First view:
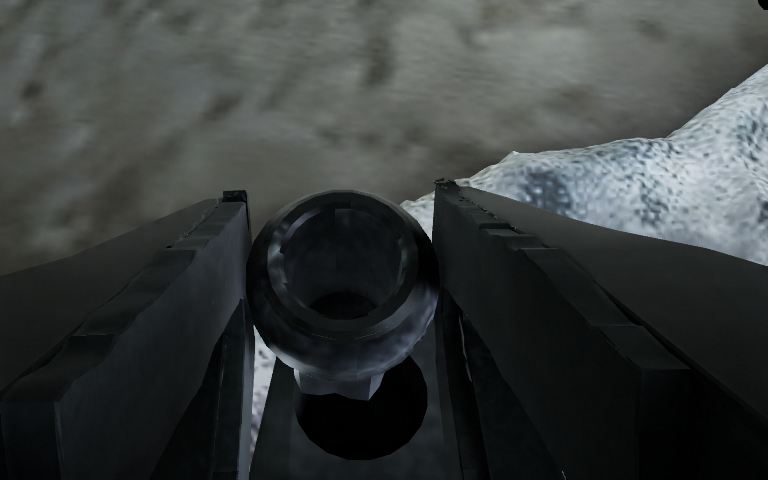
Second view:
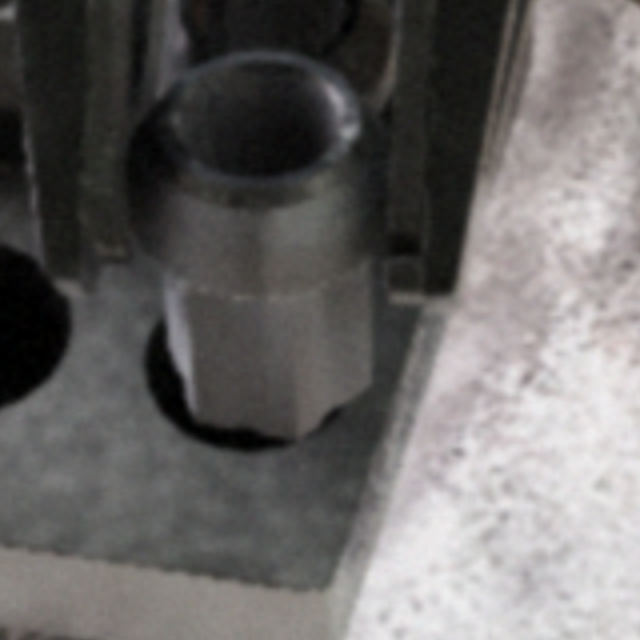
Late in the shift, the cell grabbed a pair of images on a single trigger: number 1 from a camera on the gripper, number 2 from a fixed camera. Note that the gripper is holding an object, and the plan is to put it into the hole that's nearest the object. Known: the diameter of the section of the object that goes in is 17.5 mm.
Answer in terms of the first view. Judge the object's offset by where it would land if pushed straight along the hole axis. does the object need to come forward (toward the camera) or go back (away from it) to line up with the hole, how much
forward, 5 mm
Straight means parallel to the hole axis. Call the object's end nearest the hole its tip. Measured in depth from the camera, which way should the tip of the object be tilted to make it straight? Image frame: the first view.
Toward the camera
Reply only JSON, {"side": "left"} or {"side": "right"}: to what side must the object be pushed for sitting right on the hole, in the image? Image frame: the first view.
{"side": "right"}
